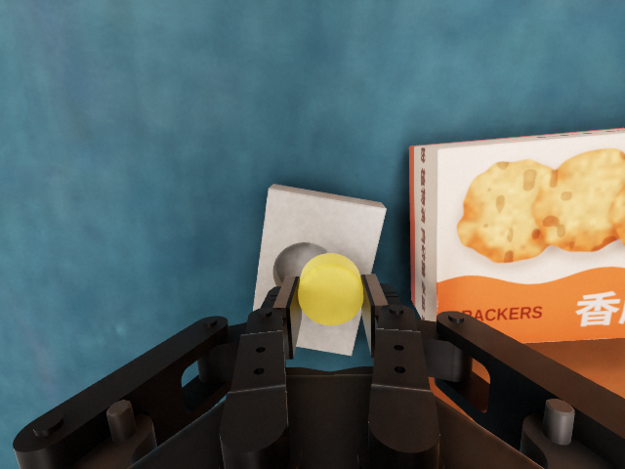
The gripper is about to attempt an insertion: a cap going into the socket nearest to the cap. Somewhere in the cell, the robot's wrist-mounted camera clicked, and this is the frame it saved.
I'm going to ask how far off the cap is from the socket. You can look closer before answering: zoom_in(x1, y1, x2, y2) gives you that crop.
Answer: zoom_in(240, 200, 420, 380)
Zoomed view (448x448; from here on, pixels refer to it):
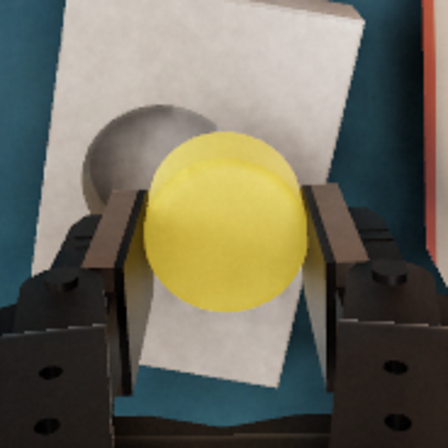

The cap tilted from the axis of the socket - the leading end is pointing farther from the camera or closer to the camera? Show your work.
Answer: If it were straight, the cap would be seen about 25° from end-on
It's seen about 22° from end-on
Its tail end leans 25 - 22 = 3° closer to the camera, so its leading end points farther from the camera
Answer: farther

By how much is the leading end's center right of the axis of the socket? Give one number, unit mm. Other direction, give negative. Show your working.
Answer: Leading end at [224, 204], socket at [162, 182]
Gap along the axis ≈ 11.6 mm
Pushed straight in, it lands at [224, 181]
Its miss has a component of 61.4 px right
Scale that way ≈ 4.59 px/mm
Offset = 61.4 / 4.59 = 13.4 mm
Answer: 13.4

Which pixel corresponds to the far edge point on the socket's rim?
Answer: [158, 255]

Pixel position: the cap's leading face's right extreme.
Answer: [300, 210]

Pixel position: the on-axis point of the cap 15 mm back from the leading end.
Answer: [225, 234]

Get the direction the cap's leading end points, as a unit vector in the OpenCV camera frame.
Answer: [0.04, -0.23, 0.97]

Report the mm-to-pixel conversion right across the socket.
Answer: 4.6

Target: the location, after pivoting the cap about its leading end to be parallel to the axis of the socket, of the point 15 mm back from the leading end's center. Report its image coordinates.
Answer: [225, 238]
